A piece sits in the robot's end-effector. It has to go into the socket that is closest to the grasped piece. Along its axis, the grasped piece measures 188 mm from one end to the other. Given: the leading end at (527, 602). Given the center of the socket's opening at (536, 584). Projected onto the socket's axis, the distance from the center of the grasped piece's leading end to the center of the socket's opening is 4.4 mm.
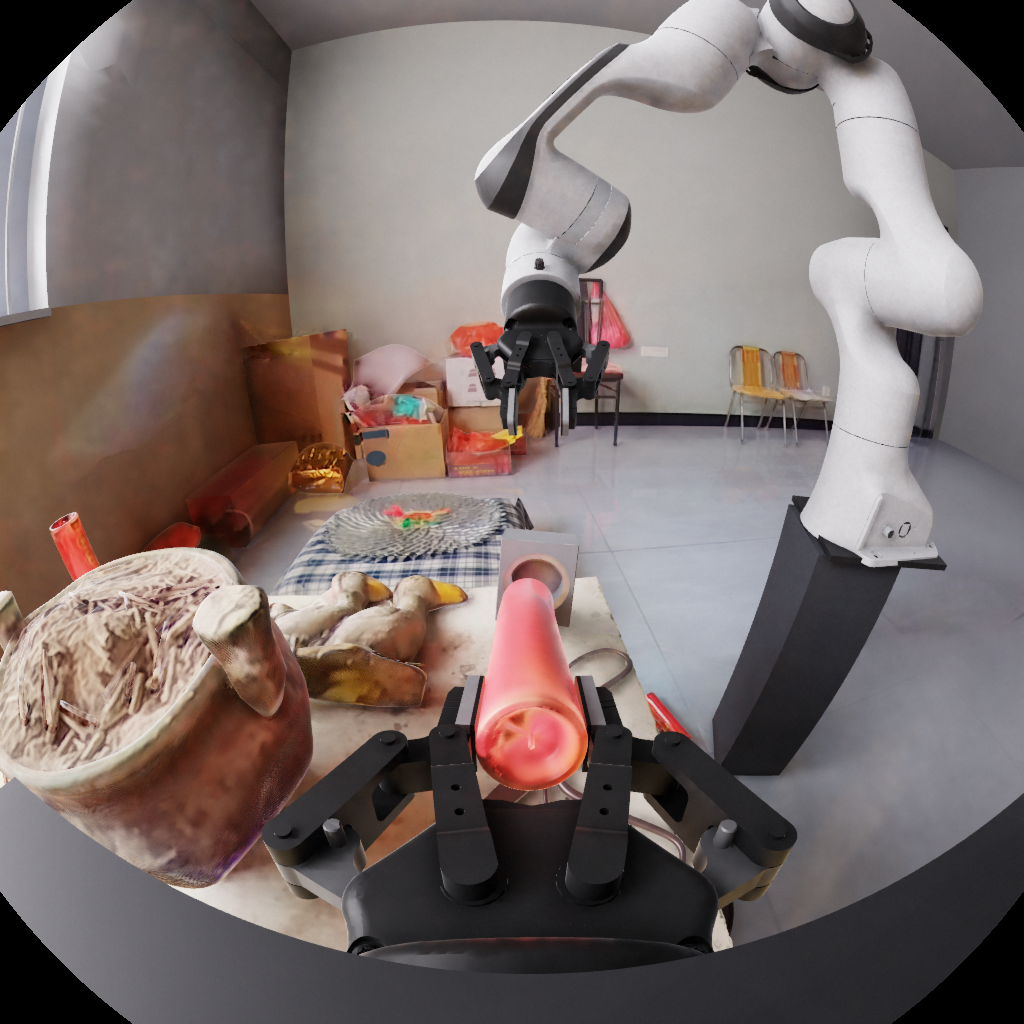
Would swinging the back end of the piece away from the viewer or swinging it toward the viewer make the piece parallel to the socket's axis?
Away

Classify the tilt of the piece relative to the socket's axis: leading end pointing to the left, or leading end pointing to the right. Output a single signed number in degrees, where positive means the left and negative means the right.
3

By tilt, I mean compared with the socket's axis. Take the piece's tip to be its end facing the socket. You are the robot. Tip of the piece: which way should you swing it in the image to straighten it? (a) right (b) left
a

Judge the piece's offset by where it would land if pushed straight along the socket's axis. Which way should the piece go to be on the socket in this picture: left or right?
right

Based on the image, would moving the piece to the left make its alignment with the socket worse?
Yes

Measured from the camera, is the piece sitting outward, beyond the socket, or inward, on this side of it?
Outward

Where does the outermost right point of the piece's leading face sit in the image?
(552, 604)

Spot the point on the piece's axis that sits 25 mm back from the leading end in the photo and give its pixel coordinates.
(528, 611)

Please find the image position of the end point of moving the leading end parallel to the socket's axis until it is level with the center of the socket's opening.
(527, 600)

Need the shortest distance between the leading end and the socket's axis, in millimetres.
14
